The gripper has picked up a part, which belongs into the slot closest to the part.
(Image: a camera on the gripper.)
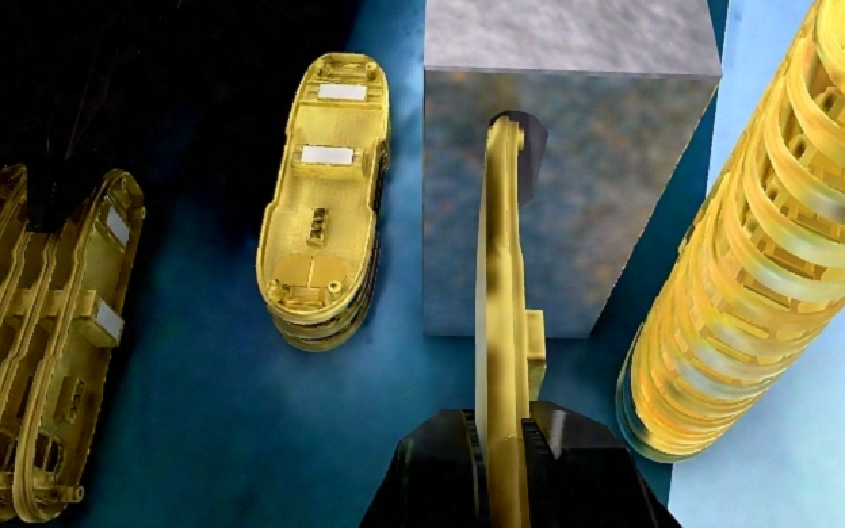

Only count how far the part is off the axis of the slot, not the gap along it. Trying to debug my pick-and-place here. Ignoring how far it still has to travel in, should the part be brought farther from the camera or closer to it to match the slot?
Farther
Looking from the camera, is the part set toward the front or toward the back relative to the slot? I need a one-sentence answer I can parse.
It is set toward the front.
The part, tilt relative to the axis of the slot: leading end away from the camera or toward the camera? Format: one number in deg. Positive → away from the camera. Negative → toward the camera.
8.2
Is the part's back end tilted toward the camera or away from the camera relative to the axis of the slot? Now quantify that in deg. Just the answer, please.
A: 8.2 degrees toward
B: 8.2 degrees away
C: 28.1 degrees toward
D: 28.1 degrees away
A
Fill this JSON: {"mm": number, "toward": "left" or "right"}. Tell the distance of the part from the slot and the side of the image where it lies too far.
{"mm": 2.1, "toward": "left"}
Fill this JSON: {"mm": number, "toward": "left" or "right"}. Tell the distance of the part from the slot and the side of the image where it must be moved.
{"mm": 2.1, "toward": "right"}
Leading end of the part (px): (500, 143)
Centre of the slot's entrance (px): (512, 167)
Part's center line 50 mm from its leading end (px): (506, 393)
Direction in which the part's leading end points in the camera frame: [0.01, -0.78, 0.63]
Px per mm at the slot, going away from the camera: 2.8
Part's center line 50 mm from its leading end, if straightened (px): (507, 410)
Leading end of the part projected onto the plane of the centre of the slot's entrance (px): (500, 138)
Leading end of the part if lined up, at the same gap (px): (512, 172)
